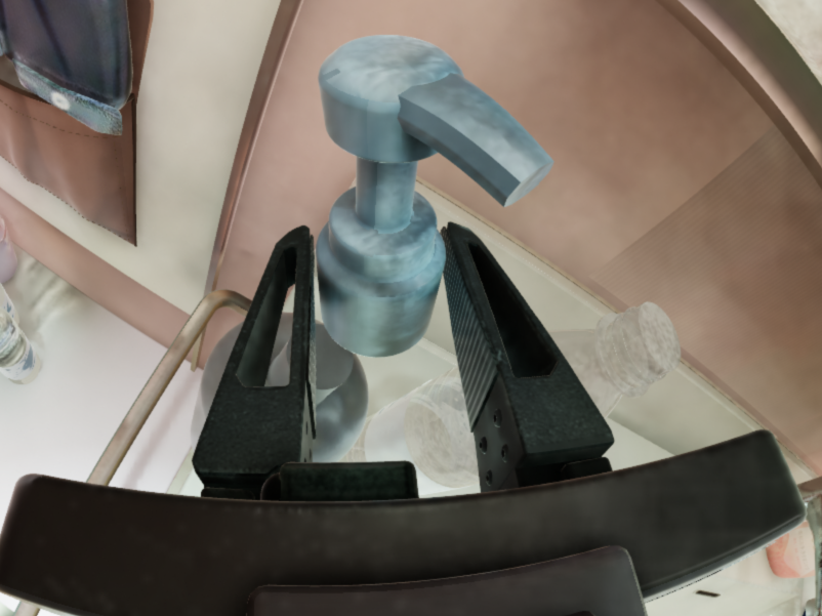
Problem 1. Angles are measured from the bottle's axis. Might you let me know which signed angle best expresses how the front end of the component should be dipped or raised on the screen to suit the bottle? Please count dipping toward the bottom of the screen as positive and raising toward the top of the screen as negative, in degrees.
-7.3°

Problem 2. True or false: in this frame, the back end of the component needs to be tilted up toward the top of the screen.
False

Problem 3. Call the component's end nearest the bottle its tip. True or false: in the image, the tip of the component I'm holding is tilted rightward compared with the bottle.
True

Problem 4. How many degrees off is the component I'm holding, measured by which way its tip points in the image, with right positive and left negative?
20.6°

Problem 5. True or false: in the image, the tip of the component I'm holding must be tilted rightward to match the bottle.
False

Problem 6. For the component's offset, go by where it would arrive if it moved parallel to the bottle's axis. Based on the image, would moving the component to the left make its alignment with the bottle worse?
No

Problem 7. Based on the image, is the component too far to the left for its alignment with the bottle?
No

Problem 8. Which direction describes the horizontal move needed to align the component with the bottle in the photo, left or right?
Left
